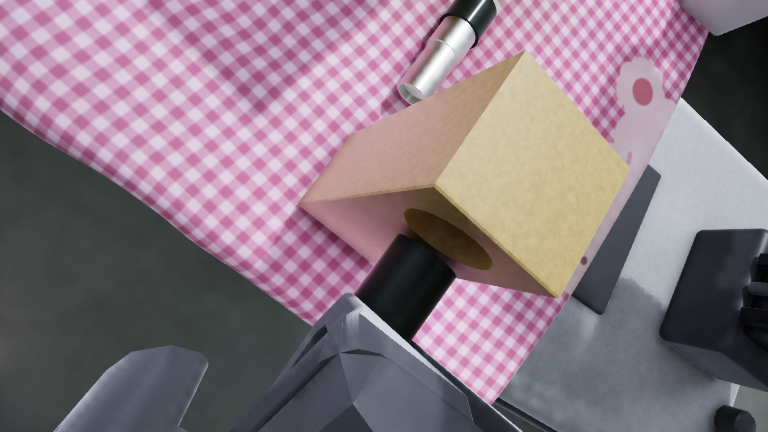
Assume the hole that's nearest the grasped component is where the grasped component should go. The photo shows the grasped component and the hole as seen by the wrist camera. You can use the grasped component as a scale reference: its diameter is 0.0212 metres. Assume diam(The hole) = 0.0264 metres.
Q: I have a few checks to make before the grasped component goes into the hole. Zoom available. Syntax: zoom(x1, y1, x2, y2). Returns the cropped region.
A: zoom(360, 200, 530, 370)
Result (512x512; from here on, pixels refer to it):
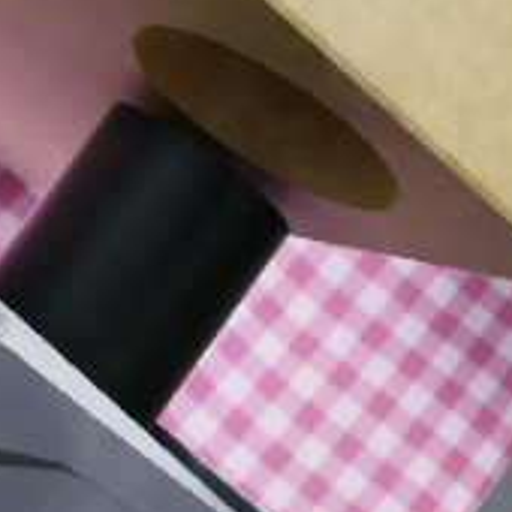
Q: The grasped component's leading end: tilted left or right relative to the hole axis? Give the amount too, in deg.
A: 3° right
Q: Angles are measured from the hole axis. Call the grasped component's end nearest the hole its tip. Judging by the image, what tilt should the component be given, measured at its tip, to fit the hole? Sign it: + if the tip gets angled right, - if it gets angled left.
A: -3°
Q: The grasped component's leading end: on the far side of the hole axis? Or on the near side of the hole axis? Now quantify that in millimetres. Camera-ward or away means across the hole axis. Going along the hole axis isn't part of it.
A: 18 mm to the far side
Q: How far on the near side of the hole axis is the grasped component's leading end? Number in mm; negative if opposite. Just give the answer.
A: -18
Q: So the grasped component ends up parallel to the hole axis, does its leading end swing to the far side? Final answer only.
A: yes
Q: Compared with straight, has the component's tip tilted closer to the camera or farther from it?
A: Closer to the camera.
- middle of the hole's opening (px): (261, 120)
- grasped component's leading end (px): (200, 168)
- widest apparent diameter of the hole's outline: 313 px
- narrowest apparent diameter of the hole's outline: 89 px
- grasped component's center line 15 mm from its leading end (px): (108, 293)
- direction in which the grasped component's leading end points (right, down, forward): [0.60, -0.78, 0.18]
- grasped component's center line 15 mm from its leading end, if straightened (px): (115, 297)
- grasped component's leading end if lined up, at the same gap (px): (249, 139)
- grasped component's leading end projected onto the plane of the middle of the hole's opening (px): (210, 152)
